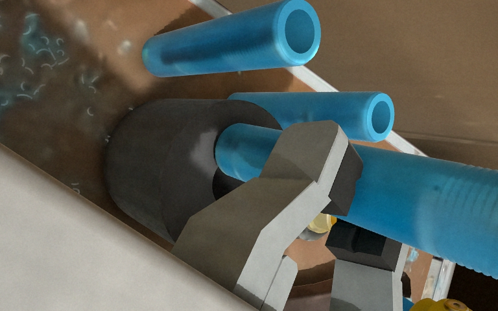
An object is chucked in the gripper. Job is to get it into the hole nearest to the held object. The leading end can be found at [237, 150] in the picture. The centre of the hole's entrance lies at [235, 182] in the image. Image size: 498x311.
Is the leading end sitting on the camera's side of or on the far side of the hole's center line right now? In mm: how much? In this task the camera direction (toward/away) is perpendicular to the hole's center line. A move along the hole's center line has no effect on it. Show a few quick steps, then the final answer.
Leading end at [237, 150], hole at [235, 182]
Gap along the axis ≈ 2.8 mm
Pushed straight in, it lands at [233, 149]
Its miss has a component of 9.5 px towards the camera
Scale that way ≈ 1.95 px/mm
Offset = 9.5 / 1.95 = 4.9 mm
Answer: 4.9 mm to the camera's side
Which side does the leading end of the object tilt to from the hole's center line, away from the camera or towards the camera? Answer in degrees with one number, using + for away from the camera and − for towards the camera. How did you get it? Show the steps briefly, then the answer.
Leading end at [237, 150]
50 mm back along its center line: [334, 177]
If it were straight, that would be at [338, 169]
The difference has a component of 2.1 px towards the camera
At about 2.12 px/mm, that's 2.1 / 2.12 = 1.0 mm
Its tail end leans asin(1.0 / 50) = 1° that way, so its leading end points away from the camera
Answer: 1
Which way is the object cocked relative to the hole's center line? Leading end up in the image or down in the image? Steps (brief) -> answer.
Leading end at [237, 150]
50 mm back along its center line: [334, 177]
If it were straight, that would be at [338, 169]
The difference has a component of 9.2 px down in the image
At about 3.37 px/mm, that's 9.2 / 3.37 = 2.7 mm
Its tail end leans asin(2.7 / 50) = 3° that way, so its leading end points up in the image
Answer: Up
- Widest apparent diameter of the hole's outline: 55 px
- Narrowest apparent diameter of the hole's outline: 43 px
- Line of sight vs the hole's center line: 38°
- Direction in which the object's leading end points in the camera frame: [-0.59, -0.17, 0.79]
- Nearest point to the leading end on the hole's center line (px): [239, 183]
